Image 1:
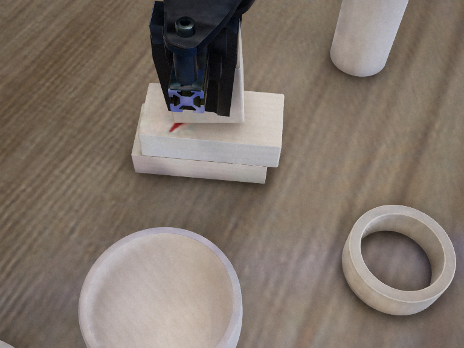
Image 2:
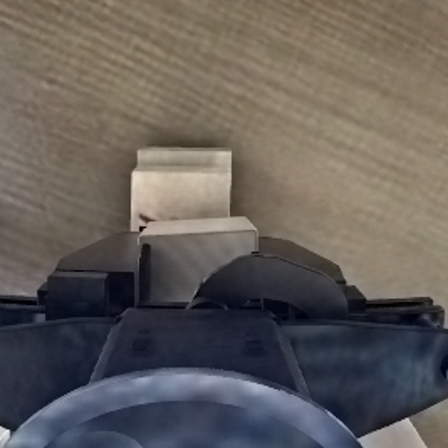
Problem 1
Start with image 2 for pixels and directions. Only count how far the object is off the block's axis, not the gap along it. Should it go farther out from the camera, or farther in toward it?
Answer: Farther out from the camera, 2 mm.

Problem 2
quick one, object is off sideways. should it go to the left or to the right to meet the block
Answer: to the left

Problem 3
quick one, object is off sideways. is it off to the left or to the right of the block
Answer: to the right

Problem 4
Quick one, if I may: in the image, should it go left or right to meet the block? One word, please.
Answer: left

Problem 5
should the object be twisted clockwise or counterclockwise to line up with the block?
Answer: clockwise

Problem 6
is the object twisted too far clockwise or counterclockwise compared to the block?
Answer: counterclockwise

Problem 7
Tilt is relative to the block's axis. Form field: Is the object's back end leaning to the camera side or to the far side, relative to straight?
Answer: The back end leans 5° to the camera side.

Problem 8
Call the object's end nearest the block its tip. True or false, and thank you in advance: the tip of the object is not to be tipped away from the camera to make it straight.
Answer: True

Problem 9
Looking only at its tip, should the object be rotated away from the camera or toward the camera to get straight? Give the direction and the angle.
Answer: Toward the camera, 5°
